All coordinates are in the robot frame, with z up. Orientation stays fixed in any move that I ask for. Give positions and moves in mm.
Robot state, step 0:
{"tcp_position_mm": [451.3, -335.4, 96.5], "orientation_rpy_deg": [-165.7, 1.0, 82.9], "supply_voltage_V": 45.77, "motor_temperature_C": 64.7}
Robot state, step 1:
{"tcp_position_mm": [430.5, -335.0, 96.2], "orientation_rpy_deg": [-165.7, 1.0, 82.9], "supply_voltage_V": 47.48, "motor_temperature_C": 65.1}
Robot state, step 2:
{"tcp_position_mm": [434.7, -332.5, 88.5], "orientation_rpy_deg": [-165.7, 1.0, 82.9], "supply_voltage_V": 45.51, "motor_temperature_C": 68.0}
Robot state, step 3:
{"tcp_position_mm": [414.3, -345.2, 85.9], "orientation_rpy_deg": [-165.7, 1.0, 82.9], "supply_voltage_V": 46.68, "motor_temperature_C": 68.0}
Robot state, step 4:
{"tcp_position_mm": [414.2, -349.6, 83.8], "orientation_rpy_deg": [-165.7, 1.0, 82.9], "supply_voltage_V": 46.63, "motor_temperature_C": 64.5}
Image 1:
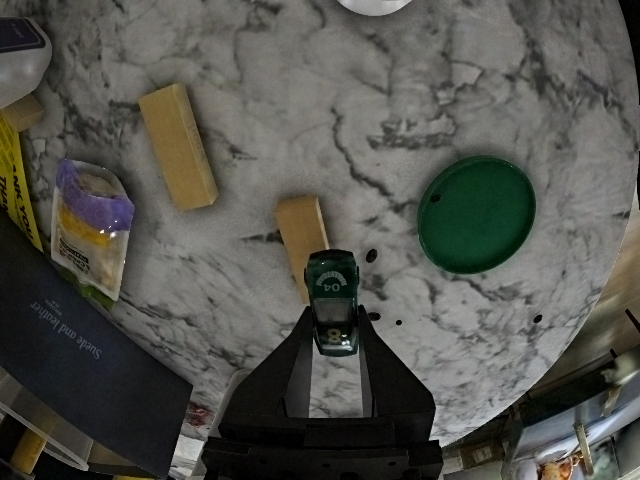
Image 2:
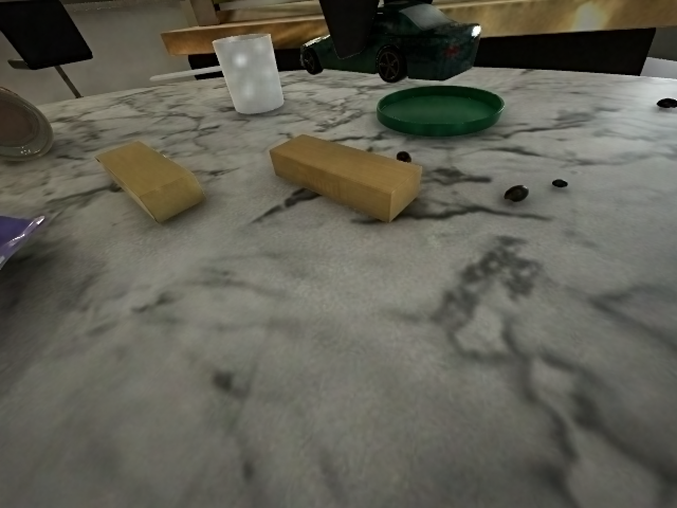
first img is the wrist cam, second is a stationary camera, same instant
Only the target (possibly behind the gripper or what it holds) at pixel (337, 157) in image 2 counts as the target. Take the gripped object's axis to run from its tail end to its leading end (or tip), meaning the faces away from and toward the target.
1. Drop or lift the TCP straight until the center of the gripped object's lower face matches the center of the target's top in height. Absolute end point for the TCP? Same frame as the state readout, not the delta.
[414.2, -349.6, 52.9]

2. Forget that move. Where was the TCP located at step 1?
[430.5, -335.0, 96.2]

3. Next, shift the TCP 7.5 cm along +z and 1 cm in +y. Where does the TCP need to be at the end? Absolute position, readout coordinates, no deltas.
[414.2, -339.6, 158.8]
